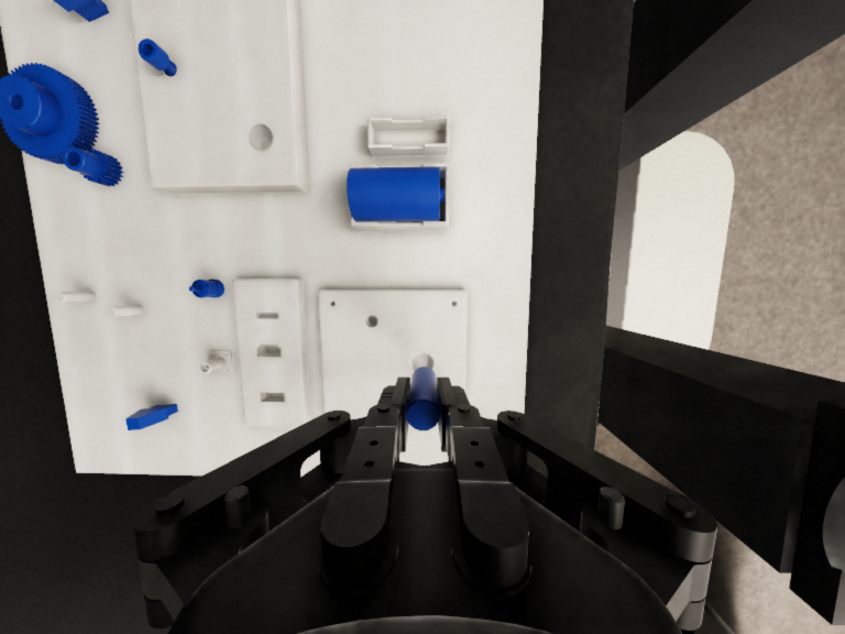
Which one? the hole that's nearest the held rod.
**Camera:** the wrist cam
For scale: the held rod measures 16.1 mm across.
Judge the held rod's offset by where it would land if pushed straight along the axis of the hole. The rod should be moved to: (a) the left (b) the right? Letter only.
a

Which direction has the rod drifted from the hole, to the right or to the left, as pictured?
It has drifted to the right.

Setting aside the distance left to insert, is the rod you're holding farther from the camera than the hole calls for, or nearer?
Farther
